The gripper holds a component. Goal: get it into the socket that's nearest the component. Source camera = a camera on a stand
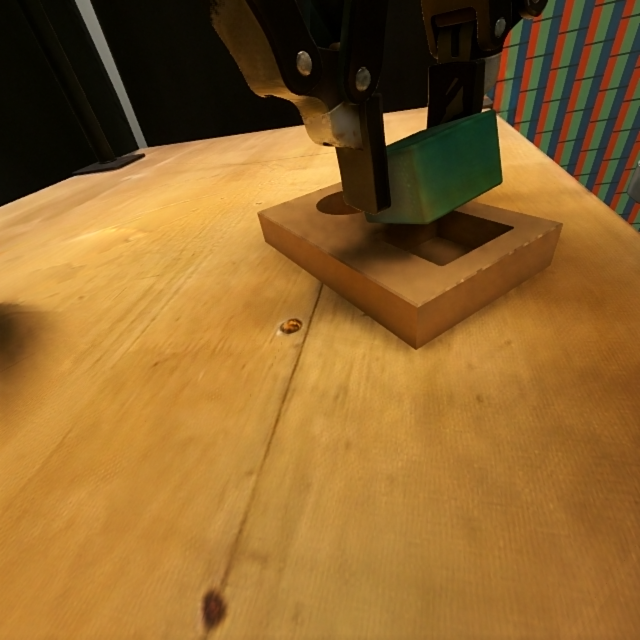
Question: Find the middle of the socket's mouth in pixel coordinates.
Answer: [440, 231]
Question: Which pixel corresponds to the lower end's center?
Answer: [430, 205]
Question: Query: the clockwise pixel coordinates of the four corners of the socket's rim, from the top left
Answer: [371, 236], [439, 206], [515, 227], [441, 267]
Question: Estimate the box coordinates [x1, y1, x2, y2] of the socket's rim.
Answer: [371, 206, 515, 267]
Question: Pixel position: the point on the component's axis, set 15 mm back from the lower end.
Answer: [422, 167]
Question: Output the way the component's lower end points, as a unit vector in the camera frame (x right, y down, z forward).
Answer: [0.34, 0.83, 0.45]
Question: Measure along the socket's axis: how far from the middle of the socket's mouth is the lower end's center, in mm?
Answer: 11 mm
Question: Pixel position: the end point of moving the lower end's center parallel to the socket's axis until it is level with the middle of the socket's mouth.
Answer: [428, 230]
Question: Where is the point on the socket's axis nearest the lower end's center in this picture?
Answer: [442, 206]
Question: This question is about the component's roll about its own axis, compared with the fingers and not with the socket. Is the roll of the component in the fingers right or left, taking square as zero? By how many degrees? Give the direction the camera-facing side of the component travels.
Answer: 1° left
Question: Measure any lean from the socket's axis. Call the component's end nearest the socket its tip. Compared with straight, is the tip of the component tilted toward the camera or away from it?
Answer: The tip is tilted 6° toward the camera.
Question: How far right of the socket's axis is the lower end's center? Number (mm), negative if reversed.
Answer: -5
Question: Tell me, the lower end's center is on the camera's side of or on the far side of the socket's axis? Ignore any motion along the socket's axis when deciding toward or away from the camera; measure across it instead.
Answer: far side
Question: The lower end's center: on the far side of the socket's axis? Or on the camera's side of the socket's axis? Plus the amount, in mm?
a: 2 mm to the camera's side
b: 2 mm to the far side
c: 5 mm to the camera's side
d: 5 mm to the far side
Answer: b
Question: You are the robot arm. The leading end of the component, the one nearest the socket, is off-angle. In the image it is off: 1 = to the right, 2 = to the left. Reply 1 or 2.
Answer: 1
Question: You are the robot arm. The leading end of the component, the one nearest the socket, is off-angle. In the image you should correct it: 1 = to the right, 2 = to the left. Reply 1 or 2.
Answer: 2
